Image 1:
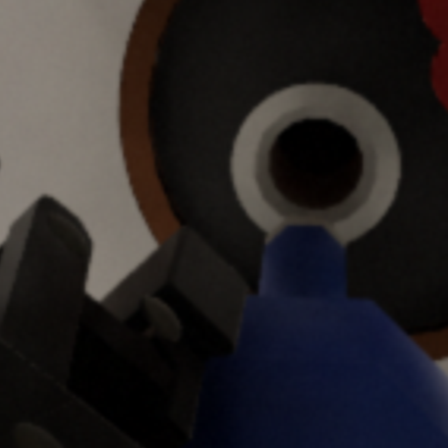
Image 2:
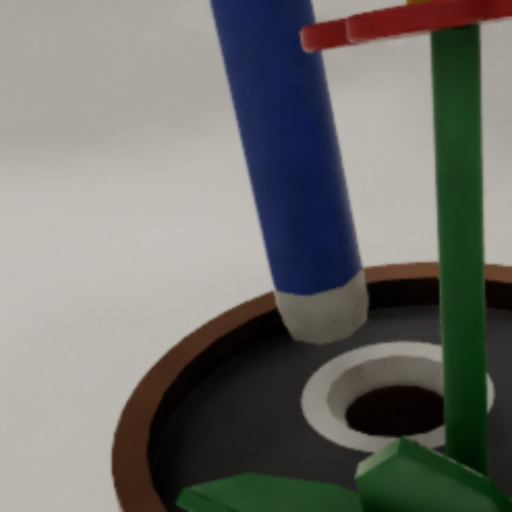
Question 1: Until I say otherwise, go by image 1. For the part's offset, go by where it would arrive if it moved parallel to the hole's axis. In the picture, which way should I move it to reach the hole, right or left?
right
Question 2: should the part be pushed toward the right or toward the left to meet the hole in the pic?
toward the right
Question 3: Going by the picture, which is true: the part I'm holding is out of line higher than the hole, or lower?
lower
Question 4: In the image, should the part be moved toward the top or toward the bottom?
Top
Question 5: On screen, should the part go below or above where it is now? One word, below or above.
above
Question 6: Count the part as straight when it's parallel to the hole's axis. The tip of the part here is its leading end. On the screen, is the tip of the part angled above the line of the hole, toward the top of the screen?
Yes
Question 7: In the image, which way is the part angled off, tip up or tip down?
Tip up
